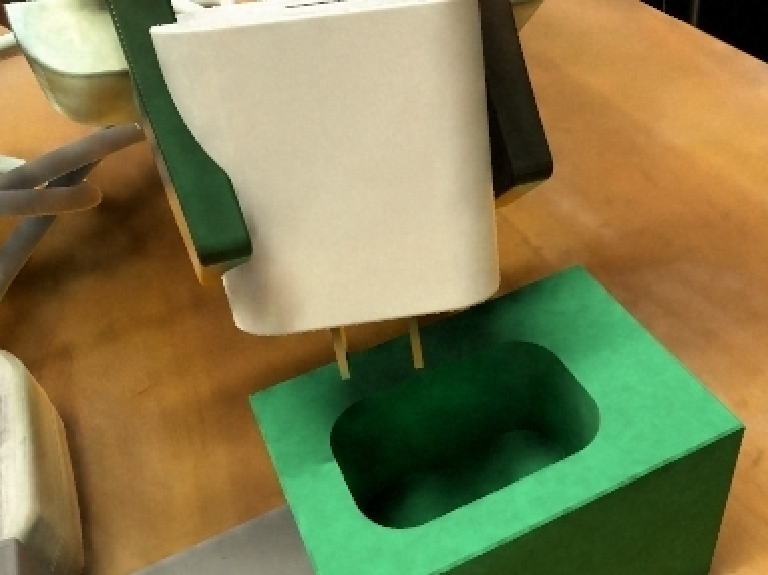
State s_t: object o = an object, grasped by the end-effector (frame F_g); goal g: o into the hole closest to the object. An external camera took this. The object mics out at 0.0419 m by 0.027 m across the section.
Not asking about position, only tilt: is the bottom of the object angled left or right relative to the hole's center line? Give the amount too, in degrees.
left, 3°

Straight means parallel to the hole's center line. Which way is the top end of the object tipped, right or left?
It's tipped right.
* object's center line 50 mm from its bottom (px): [328, 64]
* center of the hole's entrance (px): [463, 425]

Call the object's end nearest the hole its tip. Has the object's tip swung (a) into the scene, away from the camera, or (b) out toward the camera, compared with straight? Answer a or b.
b

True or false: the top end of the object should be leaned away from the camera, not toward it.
False
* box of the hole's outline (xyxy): [329, 340, 599, 528]

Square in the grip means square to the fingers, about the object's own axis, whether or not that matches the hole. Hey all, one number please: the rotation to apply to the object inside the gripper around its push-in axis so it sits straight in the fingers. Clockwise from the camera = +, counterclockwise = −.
-18°

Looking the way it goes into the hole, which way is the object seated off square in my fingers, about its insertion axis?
Clockwise
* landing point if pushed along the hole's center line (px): [393, 409]

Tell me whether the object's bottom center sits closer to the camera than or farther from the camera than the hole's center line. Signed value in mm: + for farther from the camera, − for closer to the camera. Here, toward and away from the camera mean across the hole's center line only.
7.6

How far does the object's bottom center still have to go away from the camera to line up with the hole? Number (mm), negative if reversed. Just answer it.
-7.6
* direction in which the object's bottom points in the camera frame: [0.09, 0.83, 0.54]
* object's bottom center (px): [383, 369]

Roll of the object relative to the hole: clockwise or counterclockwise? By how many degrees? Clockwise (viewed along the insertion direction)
clockwise, 17°

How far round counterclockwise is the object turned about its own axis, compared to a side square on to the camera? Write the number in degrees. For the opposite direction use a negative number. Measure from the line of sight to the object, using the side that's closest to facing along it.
-3
